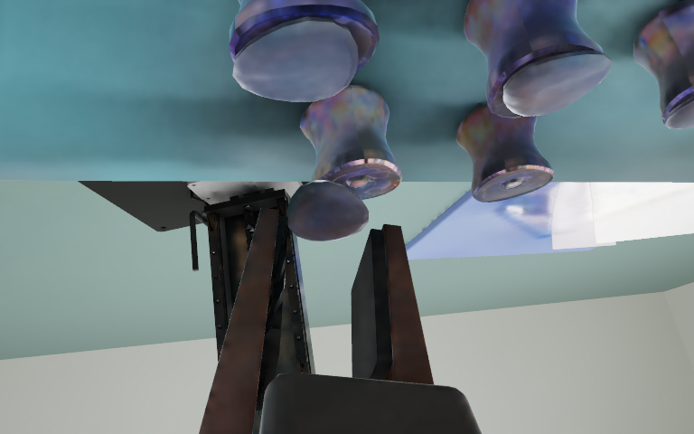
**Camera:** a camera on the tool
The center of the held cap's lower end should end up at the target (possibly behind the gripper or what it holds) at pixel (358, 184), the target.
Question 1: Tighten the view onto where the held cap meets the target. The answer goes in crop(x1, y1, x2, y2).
crop(230, 50, 540, 360)
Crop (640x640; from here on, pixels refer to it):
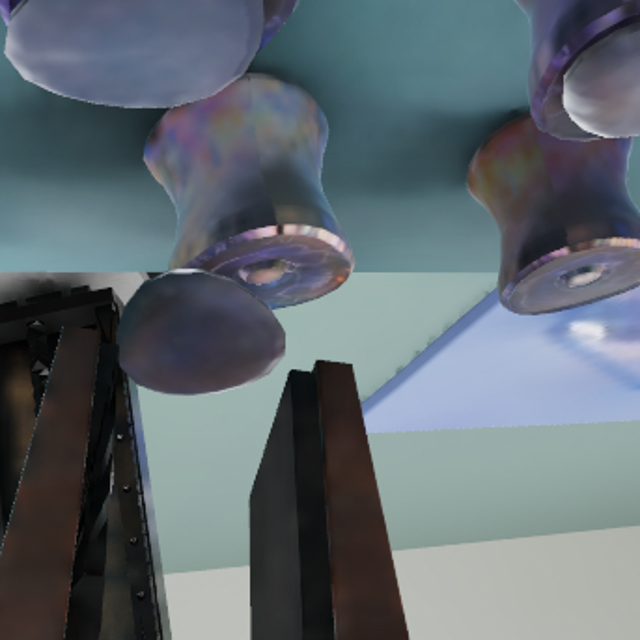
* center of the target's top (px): (264, 278)
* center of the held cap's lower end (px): (197, 333)
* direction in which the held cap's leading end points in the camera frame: [-0.01, -0.70, 0.71]
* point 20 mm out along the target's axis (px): (294, 436)
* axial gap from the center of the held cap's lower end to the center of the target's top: 6 mm
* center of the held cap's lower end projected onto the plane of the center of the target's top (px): (189, 286)
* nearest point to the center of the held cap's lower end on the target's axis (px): (273, 324)
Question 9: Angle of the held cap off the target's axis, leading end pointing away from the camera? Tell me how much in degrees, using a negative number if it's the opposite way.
25
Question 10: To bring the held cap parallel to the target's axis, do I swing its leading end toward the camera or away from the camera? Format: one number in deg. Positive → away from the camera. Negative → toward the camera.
-25
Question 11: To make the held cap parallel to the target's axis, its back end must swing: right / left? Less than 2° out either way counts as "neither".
right
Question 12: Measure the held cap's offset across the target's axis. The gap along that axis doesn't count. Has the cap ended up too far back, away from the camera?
No
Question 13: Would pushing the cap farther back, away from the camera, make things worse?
No
